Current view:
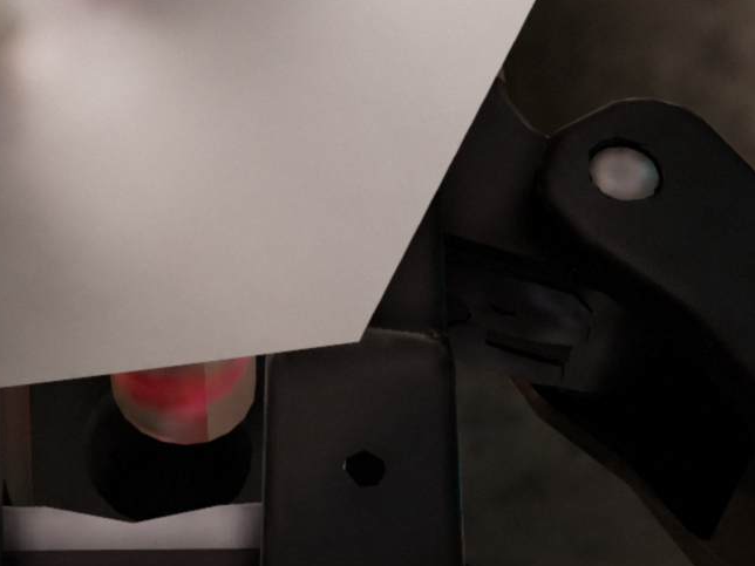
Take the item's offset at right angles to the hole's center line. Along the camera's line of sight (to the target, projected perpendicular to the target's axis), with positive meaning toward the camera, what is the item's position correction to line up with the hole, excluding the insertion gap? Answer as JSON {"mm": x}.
{"mm": 7}
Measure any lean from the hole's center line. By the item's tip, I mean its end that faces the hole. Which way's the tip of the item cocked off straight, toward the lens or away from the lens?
Toward
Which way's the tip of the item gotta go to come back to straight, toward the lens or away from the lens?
Away
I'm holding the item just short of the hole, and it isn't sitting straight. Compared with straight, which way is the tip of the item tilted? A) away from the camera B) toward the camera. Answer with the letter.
B
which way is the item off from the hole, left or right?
right
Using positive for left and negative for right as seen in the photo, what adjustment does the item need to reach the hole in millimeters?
+3 mm
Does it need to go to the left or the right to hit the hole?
left
